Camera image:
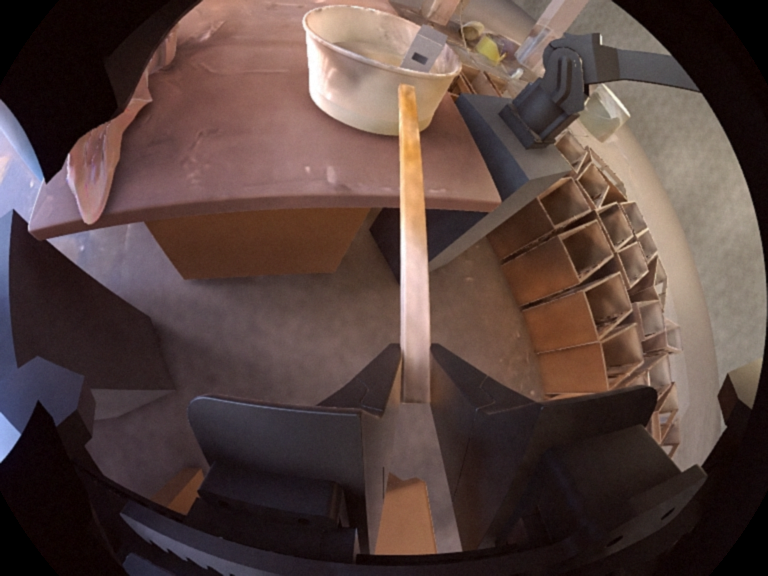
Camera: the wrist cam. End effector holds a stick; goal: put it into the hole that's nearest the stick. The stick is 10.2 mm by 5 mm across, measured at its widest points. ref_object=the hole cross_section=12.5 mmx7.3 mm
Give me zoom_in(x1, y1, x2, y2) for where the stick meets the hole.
zoom_in(350, 30, 450, 130)
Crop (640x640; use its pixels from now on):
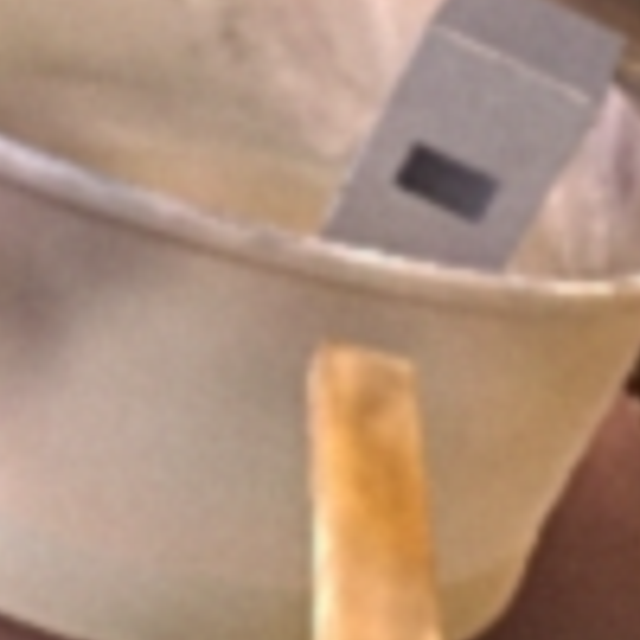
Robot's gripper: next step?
Swing the stick's rear end 13° left, pivoting on its leading end. Roll it 4° clockwise, as seen from its rear end. Then push it straight in.
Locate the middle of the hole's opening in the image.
(446,183)
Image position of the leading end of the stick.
(361,366)
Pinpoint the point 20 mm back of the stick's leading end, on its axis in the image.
(368,466)
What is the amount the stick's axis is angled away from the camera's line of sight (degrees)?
30
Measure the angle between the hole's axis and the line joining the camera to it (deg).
22
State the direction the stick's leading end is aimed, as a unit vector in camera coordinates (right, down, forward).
[0.02, -0.93, 0.37]
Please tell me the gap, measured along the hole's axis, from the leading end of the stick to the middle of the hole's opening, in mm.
58
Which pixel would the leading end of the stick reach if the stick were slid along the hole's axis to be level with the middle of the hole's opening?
(448,183)
